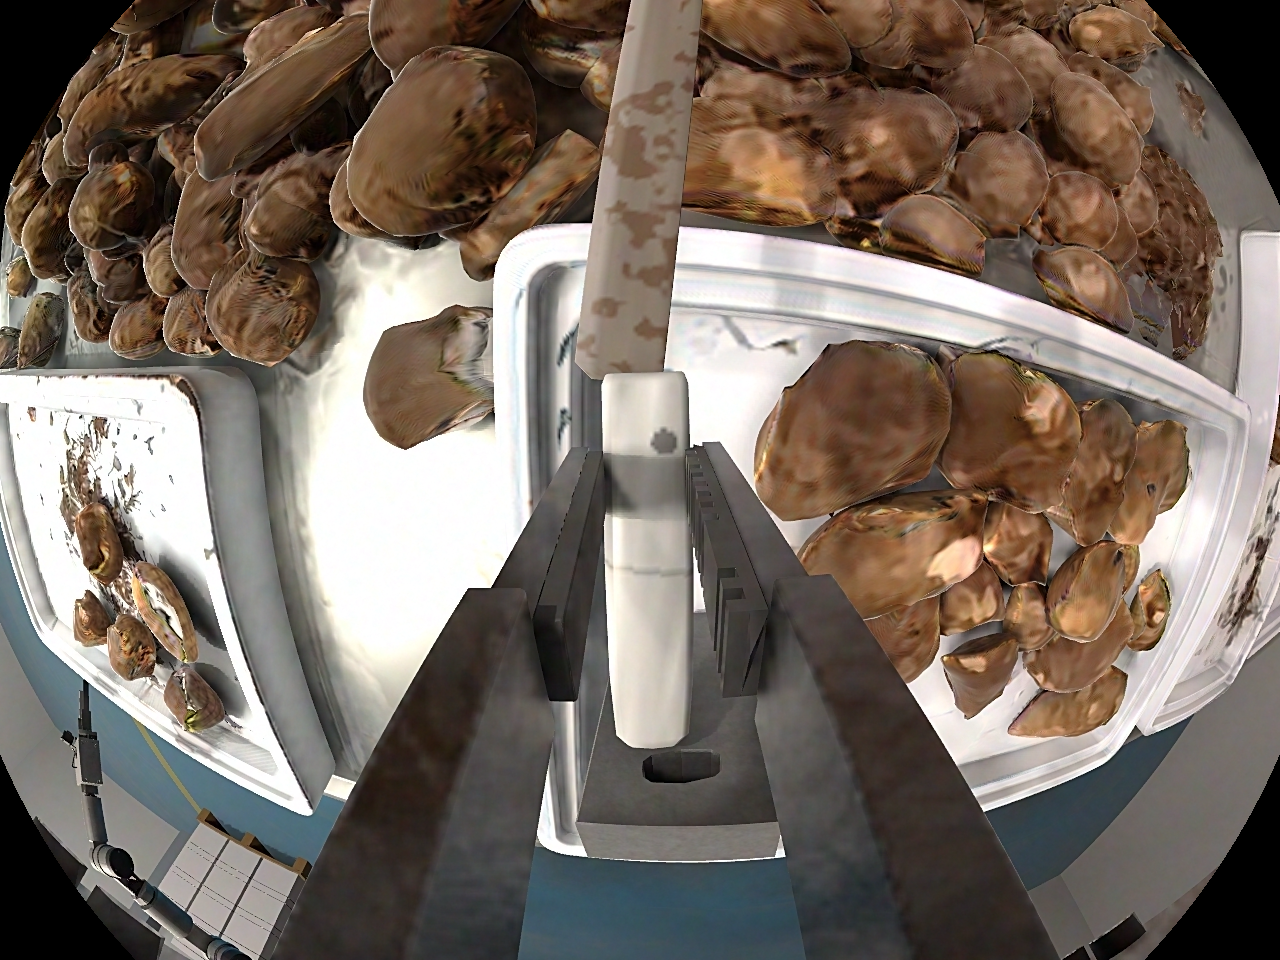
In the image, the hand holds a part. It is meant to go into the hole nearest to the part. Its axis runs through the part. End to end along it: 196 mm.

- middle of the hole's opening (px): [682, 765]
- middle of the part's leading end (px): [652, 743]
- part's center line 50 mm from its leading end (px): [651, 592]
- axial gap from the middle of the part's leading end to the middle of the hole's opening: 10.6 mm
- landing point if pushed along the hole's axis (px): [655, 765]
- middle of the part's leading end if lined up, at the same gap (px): [681, 743]
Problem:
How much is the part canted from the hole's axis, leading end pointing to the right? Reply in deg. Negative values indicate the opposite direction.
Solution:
-4
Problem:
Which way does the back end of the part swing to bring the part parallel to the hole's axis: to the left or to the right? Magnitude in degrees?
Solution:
left, 4°
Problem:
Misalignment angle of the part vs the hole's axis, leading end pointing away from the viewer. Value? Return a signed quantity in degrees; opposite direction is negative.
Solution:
-1
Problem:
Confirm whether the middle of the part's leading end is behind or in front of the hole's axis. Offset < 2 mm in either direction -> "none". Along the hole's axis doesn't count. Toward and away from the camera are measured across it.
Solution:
none
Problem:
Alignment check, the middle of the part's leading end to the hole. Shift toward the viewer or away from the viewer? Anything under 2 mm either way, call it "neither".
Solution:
neither
